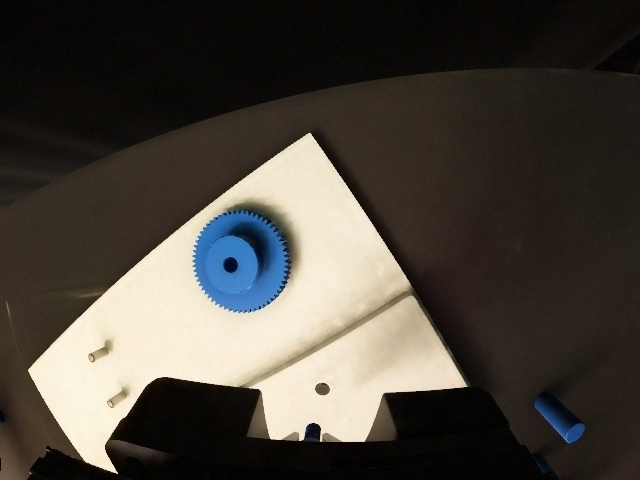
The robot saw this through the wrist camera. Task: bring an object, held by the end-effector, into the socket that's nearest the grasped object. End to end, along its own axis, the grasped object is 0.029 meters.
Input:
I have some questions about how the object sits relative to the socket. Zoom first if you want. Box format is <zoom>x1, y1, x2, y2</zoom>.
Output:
<zoom>270, 360, 370, 460</zoom>
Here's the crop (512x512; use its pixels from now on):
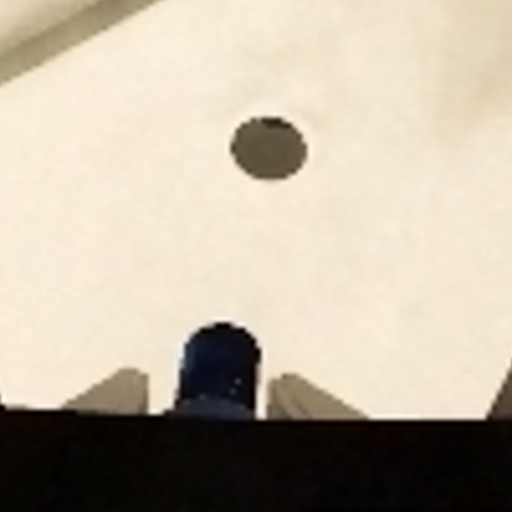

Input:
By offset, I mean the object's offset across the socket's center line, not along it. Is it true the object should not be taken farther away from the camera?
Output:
Yes

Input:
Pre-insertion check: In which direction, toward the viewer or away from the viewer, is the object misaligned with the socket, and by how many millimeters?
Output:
Away from the viewer, 10.2 mm

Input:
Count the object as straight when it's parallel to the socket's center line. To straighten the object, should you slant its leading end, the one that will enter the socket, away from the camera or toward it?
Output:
toward

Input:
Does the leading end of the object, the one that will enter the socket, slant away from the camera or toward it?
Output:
away
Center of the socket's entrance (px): (268, 149)
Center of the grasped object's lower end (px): (222, 352)
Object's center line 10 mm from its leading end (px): (216, 398)
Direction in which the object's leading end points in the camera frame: [0.04, 0.08, 1.00]
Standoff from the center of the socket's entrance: 28.9 mm
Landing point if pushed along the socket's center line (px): (254, 219)
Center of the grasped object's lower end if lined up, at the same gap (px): (237, 276)
